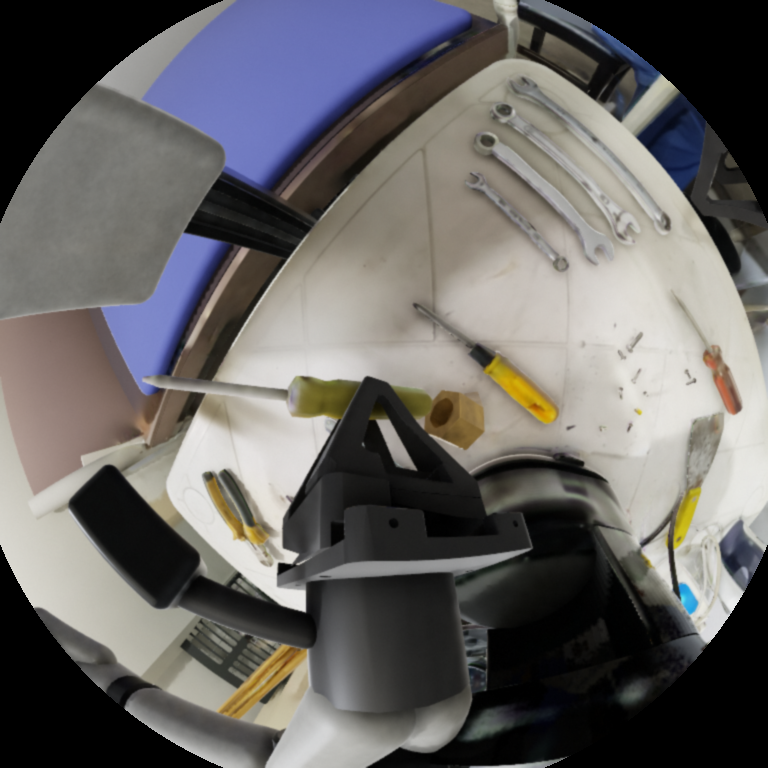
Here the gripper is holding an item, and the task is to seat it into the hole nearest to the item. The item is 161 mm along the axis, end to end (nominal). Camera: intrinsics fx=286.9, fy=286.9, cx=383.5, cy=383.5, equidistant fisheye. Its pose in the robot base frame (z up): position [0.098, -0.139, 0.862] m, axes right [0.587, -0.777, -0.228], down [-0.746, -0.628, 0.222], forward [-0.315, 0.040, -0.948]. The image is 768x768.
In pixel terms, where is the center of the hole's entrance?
(441,412)
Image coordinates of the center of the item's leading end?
(426,404)
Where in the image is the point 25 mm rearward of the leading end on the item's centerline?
(395,402)
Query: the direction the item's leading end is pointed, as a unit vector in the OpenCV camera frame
[0.82, 0.09, 0.56]
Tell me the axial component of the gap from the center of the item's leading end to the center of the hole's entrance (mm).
14.3
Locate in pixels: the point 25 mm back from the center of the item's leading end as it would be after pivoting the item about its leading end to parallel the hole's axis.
(396,388)
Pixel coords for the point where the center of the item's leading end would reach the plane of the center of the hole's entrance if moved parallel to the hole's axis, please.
(441,412)
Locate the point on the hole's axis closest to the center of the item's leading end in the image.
(426,404)
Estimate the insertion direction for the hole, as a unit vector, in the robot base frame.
[0.00, -0.86, -0.51]
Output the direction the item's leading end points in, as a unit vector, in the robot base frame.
[0.24, -0.67, -0.70]
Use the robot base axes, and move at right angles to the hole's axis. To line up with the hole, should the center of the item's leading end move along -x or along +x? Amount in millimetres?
0.0 mm
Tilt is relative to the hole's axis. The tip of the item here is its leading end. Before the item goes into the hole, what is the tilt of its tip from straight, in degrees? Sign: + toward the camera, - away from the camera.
-10°
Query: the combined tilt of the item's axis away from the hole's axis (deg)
21
